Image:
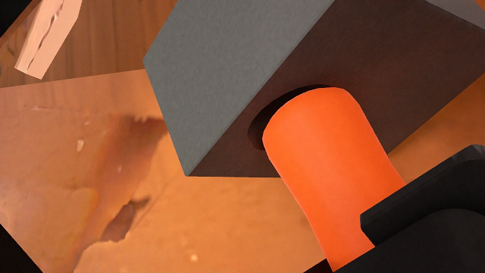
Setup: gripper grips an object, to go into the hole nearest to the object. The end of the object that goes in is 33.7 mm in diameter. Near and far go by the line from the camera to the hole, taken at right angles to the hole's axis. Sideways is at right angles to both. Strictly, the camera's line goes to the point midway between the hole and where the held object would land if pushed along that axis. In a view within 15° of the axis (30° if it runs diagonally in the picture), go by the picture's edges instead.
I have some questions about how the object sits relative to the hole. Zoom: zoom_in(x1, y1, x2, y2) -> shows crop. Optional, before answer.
zoom_in(190, 0, 430, 240)
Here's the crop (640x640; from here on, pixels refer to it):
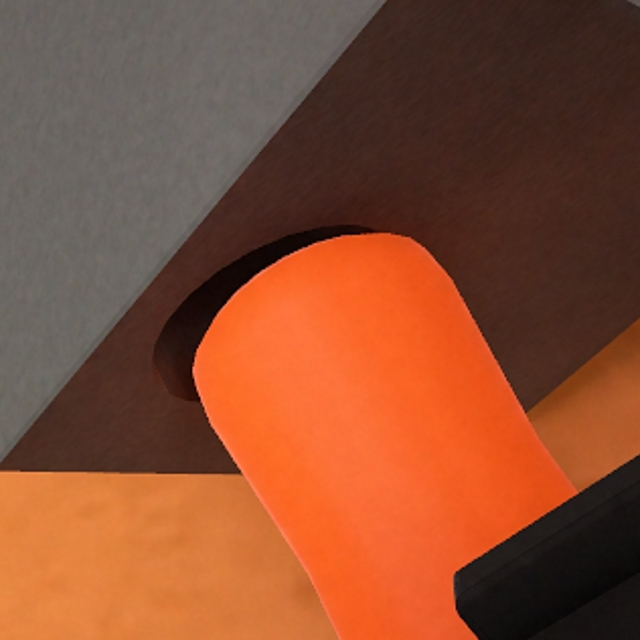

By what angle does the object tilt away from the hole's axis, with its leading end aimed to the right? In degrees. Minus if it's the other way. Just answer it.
-1.2

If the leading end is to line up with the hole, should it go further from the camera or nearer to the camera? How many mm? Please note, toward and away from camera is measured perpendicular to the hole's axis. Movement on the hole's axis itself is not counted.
0.7 mm further
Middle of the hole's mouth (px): x=279, y=320
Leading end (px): x=305, y=312
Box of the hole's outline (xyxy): [151, 224, 403, 403]
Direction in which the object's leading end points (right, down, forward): [-0.38, -0.77, 0.52]
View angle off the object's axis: 60.5°
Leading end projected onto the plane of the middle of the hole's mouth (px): x=301, y=304
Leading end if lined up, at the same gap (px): x=283, y=328
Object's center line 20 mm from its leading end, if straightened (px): x=379, y=442
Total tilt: 1.4°
